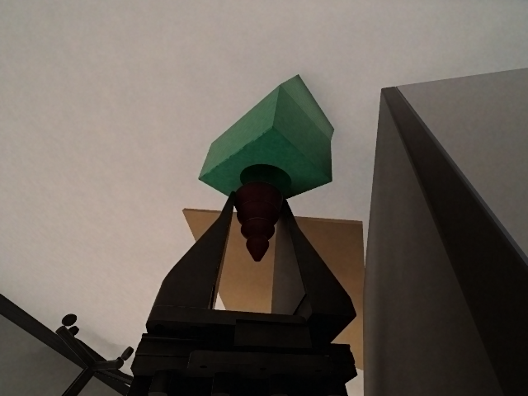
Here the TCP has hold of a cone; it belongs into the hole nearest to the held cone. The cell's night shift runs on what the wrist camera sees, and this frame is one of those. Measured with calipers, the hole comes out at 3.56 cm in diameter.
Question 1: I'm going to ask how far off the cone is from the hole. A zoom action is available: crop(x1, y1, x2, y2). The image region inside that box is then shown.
crop(180, 160, 360, 340)
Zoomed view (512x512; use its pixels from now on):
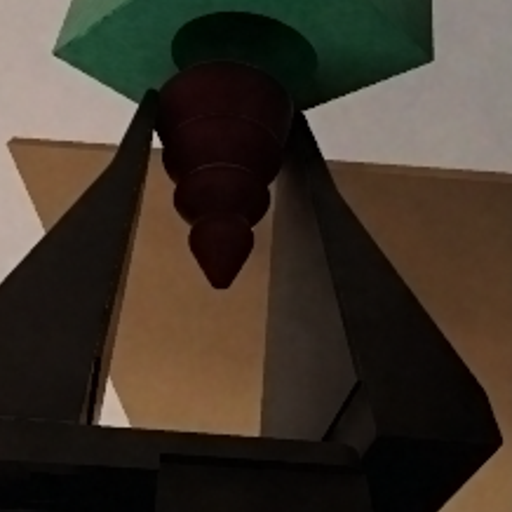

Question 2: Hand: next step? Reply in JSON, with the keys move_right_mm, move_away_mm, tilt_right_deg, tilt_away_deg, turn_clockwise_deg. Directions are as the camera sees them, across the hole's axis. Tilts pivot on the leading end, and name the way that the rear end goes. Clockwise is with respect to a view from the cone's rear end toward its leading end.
{"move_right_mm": 3.4, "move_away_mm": -11.4, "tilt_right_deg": -7, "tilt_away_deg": 13, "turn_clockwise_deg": 0}

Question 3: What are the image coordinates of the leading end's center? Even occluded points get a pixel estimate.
(223, 98)

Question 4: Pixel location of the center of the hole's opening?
(244, 61)

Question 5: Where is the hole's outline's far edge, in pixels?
(236, 100)

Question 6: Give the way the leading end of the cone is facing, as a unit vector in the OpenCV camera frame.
[-0.01, -0.72, 0.70]

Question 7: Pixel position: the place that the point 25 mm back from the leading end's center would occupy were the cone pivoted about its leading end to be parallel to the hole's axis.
(206, 188)

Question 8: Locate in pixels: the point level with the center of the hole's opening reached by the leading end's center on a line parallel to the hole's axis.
(225, 84)
